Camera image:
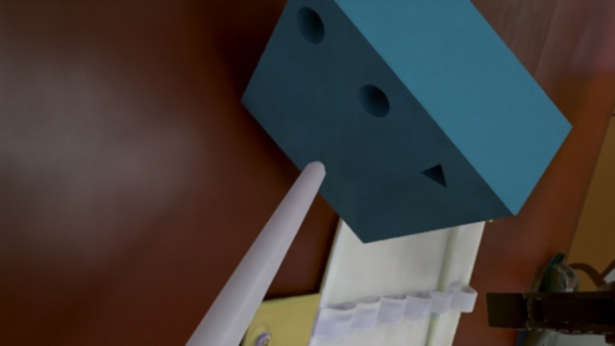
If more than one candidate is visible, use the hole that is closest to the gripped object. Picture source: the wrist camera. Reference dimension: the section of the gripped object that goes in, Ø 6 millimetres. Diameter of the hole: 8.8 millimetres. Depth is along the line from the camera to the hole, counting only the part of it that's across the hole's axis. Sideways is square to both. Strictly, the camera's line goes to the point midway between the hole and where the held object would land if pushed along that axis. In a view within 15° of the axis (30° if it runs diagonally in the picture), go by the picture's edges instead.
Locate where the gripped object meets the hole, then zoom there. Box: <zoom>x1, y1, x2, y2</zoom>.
<zoom>170, 76, 440, 346</zoom>
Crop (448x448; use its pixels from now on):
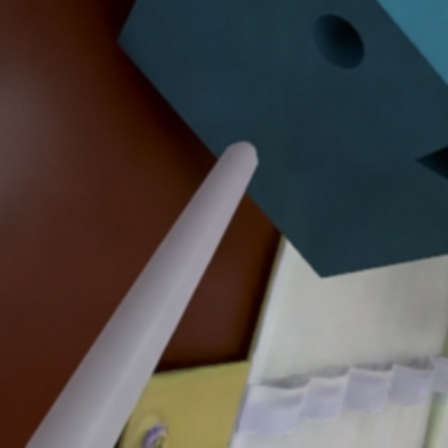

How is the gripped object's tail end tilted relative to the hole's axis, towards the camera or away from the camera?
Towards

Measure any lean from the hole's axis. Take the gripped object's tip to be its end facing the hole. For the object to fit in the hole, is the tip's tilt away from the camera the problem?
Yes

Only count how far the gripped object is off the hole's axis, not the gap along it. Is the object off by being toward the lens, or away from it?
Away from the lens, 2 mm.

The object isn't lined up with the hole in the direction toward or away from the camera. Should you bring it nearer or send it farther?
Nearer

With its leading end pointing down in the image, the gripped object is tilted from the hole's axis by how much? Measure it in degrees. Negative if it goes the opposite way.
-14

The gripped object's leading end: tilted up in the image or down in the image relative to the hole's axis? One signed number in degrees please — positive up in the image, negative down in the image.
14

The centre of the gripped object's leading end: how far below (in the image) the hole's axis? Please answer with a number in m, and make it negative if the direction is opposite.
0.003

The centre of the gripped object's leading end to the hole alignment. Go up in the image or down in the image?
Up

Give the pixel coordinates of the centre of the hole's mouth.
(337, 42)

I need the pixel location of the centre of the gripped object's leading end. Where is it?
(246, 148)

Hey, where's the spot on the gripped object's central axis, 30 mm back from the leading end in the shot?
(127, 351)

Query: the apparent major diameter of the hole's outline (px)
62 px

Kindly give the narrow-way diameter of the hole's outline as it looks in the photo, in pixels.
42 px

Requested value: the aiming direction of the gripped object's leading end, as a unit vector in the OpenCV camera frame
[0.43, -0.71, 0.56]

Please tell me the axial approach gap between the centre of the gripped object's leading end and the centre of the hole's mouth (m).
0.022 m

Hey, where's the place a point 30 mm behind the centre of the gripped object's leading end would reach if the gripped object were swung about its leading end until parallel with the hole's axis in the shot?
(67, 311)
